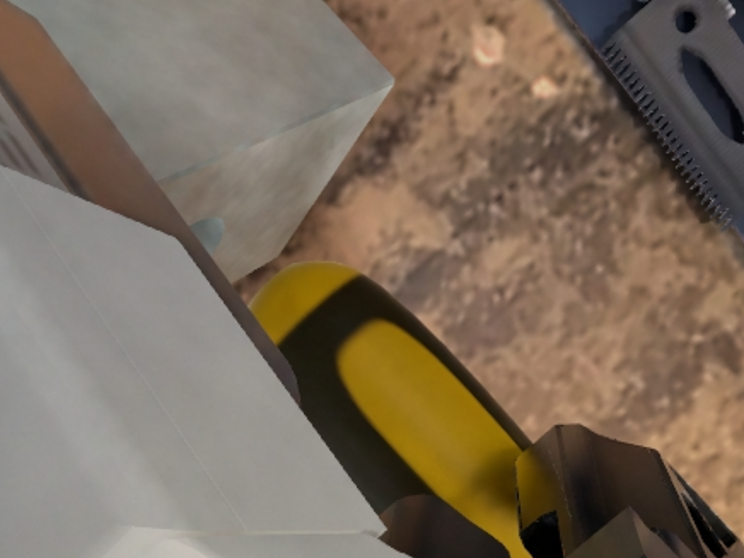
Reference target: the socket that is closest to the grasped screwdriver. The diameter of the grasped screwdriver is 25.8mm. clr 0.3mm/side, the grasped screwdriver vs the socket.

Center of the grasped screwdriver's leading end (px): [267, 281]
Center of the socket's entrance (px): [163, 276]
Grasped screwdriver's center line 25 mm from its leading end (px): [383, 405]
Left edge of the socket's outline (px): [104, 333]
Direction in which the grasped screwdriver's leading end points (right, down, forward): [-0.68, -0.73, -0.08]
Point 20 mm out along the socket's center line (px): [250, 367]
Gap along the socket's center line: 1.52 cm
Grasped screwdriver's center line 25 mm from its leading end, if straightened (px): [384, 404]
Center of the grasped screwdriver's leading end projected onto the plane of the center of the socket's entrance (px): [195, 205]
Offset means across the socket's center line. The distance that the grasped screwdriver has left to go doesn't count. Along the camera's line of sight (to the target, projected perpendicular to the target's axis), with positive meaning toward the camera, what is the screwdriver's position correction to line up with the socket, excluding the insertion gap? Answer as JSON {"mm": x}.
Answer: {"mm": -14.9}
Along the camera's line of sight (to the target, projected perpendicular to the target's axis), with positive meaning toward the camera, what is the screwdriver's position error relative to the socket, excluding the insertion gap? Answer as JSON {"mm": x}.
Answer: {"mm": 14.9}
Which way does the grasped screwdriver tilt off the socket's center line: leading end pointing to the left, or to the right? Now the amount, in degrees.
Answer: 1° right
